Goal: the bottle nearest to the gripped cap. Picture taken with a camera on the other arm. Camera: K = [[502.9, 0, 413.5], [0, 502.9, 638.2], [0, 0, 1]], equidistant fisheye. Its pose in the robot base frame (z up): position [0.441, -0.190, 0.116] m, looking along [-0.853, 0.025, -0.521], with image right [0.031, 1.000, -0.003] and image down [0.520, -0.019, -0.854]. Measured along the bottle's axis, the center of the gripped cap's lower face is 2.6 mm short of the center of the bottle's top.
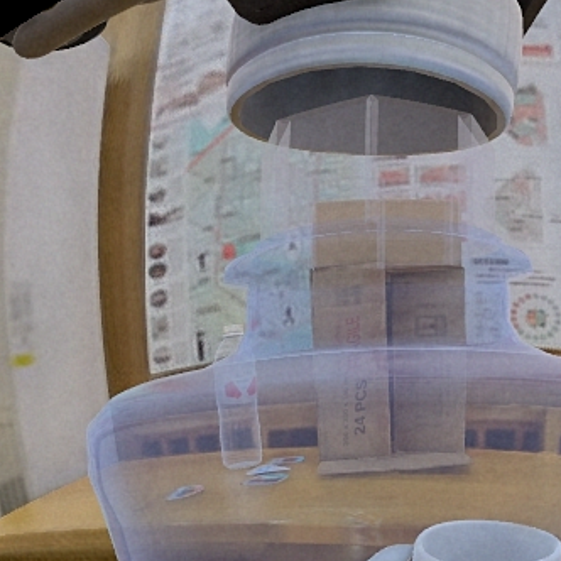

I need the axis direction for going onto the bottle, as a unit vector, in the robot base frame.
[0.00, 0.00, -1.00]
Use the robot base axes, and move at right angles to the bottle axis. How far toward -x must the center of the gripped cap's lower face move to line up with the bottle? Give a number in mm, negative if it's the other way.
3
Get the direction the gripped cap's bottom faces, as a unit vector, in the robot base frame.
[-0.08, -0.07, -0.99]
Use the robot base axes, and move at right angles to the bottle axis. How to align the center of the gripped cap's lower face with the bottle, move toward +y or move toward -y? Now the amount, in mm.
+y, 1 mm
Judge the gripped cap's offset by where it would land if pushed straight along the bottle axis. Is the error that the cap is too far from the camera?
No
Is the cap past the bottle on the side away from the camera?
No
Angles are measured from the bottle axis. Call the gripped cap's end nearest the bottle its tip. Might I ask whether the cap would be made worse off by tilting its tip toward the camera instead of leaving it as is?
No
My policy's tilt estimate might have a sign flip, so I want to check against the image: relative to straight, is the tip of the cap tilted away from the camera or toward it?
The tip is tilted away from the camera.
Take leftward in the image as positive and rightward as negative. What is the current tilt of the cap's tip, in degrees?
3.6°
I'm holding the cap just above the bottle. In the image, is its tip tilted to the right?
No
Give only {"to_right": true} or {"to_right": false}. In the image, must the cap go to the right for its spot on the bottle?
{"to_right": true}
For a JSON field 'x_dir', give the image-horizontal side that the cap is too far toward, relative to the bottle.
left
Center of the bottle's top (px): [377, 145]
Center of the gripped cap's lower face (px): [368, 118]
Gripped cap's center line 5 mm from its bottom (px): [371, 85]
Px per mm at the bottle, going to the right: 8.5
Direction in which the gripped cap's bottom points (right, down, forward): [-0.07, 0.81, 0.59]
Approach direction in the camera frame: [0.00, 0.85, 0.52]
